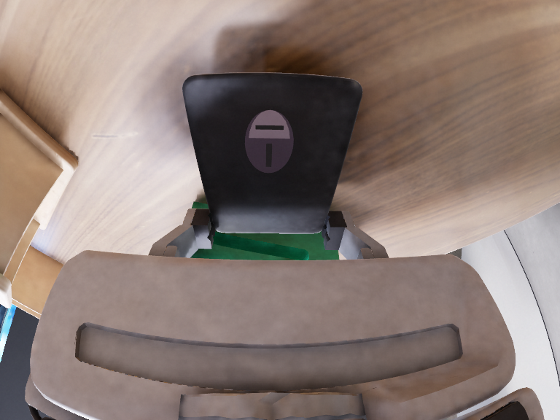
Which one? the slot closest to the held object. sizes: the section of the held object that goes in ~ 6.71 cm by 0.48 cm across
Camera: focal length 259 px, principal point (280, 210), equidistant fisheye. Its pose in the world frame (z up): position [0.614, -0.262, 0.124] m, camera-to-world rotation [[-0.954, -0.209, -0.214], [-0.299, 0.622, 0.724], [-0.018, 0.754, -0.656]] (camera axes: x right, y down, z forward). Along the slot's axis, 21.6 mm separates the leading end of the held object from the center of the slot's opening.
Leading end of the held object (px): (268, 231)
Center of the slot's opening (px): (260, 247)
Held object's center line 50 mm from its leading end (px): (270, 173)
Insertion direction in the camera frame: [-0.30, 0.62, 0.72]
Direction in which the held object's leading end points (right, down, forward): [-0.05, 0.61, 0.79]
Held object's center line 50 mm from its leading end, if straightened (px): (296, 173)
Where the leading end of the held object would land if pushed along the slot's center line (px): (260, 249)

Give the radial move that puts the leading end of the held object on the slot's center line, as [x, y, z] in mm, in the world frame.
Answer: [0.1, 0.0, -1.6]

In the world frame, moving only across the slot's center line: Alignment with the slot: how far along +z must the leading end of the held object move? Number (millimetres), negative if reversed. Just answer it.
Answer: -2

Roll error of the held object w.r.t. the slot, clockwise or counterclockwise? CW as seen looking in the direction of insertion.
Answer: Counterclockwise

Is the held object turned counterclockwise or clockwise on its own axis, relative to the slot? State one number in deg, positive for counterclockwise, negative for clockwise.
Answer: +3

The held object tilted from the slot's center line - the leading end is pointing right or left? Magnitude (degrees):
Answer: Right, 13 degrees

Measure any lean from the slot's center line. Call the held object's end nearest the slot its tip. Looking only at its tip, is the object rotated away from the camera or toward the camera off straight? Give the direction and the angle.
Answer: Away from the camera, 8°

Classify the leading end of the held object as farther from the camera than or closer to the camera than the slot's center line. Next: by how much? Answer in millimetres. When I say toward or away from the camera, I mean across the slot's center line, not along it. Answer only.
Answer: Closer, 1 mm

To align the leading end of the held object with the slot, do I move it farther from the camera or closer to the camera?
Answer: Farther
